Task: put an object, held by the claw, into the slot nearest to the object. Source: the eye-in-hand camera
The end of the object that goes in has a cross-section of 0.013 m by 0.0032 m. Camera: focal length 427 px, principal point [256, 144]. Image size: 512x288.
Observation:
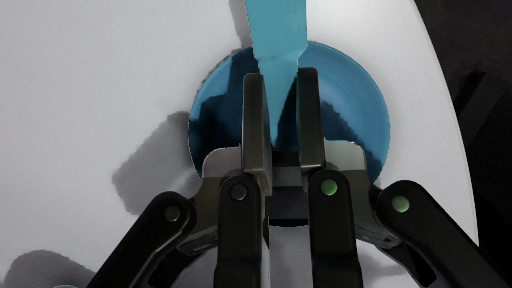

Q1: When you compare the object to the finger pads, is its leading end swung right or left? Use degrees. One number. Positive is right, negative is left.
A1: 1

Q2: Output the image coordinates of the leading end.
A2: [288, 149]

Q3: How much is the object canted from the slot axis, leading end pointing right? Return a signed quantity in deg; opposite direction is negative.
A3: 0

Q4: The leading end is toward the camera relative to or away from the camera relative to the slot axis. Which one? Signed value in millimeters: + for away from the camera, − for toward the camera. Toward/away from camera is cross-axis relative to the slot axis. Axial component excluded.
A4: -3.2

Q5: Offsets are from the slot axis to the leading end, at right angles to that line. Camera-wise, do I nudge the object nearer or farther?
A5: farther

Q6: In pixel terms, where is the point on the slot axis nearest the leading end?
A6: [286, 143]

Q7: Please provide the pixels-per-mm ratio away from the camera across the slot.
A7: 1.8

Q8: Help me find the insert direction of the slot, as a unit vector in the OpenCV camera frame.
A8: [0.14, 0.61, 0.78]

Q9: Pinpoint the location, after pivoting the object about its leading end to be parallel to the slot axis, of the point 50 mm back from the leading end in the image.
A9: [276, 59]

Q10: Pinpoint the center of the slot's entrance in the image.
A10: [288, 158]

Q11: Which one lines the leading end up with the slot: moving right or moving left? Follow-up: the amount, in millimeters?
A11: Left, 0.5 mm

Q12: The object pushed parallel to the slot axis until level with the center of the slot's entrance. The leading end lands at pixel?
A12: [290, 164]

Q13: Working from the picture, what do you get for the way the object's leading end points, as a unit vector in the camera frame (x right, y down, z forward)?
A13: [0.13, 0.55, 0.82]

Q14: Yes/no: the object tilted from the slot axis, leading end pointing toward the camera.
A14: No

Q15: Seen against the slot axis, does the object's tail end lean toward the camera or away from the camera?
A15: Toward

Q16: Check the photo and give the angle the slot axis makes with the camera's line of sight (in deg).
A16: 36 degrees
